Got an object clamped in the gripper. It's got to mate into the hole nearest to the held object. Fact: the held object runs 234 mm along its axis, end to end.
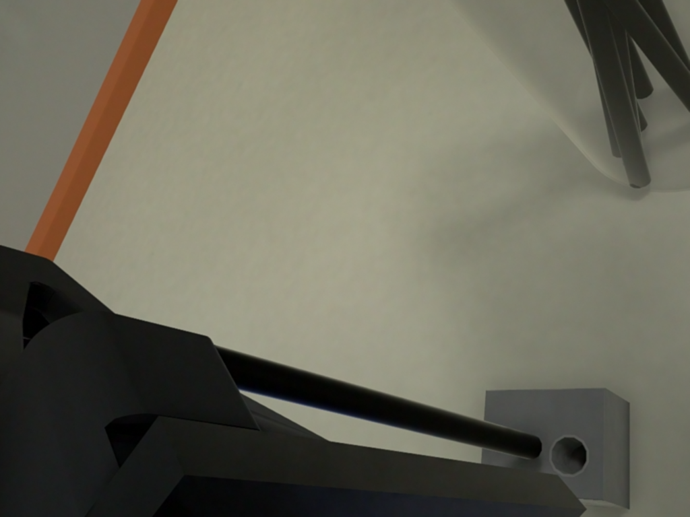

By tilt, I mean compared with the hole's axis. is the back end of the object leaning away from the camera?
yes

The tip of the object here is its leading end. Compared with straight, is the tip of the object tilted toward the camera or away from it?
The tip is tilted 4° toward the camera.

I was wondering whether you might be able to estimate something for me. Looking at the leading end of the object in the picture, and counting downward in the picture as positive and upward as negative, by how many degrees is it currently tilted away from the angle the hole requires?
-4°

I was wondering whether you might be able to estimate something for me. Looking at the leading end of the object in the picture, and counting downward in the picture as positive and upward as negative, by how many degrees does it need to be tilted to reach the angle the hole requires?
+4°

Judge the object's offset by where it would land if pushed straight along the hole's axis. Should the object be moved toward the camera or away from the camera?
toward the camera

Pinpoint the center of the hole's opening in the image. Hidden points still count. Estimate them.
(568, 455)

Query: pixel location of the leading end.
(531, 446)

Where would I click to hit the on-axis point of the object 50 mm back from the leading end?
(445, 424)

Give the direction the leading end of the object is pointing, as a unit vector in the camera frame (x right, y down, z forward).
[0.69, 0.30, 0.66]

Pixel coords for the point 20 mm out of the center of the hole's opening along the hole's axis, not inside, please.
(544, 445)

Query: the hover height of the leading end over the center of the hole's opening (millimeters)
10.8 mm

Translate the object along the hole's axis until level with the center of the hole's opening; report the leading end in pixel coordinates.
(544, 452)

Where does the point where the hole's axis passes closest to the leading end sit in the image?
(555, 450)
